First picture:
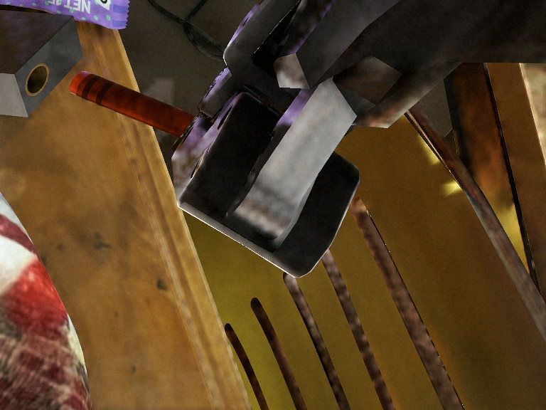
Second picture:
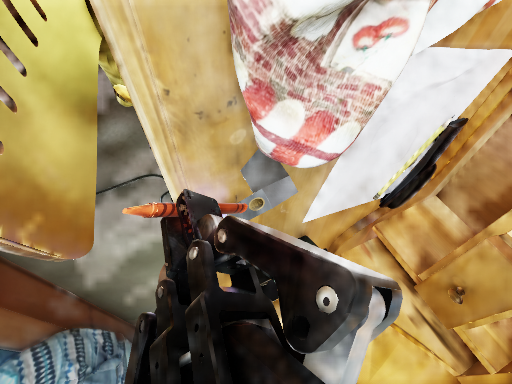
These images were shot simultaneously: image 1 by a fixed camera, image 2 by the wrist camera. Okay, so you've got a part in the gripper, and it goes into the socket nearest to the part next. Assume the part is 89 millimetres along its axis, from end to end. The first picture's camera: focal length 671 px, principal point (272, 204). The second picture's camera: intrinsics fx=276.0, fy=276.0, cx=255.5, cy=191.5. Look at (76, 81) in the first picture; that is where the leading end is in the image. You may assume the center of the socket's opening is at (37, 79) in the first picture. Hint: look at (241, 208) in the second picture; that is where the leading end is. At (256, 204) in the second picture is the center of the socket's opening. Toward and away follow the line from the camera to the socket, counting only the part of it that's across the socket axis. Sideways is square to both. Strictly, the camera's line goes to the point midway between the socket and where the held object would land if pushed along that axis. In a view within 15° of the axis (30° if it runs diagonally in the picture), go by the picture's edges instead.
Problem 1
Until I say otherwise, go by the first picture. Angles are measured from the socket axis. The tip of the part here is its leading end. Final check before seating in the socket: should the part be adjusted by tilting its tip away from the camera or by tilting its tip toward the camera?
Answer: It should be adjusted by tilting its tip 4° away from the camera.
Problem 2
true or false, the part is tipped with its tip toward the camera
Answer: true
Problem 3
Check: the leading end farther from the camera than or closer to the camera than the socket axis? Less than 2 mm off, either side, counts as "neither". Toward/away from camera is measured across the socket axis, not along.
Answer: farther
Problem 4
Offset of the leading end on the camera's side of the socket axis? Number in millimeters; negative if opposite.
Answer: -5.5
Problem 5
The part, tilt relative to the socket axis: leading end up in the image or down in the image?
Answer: up
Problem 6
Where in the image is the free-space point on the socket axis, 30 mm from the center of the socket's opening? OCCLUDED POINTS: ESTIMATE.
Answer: (119, 87)
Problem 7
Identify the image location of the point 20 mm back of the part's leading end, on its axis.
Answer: (129, 102)
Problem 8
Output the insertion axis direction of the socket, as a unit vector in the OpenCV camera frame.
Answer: [-0.97, -0.13, 0.20]
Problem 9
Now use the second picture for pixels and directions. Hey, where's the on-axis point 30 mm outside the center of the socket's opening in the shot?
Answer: (233, 216)
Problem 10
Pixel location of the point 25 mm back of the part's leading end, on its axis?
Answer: (218, 208)
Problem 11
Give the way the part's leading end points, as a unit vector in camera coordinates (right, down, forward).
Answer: [0.55, 0.04, 0.83]
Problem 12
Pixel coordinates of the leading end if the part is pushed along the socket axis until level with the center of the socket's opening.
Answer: (250, 203)
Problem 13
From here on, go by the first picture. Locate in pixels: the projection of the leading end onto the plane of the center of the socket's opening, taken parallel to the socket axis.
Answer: (46, 78)
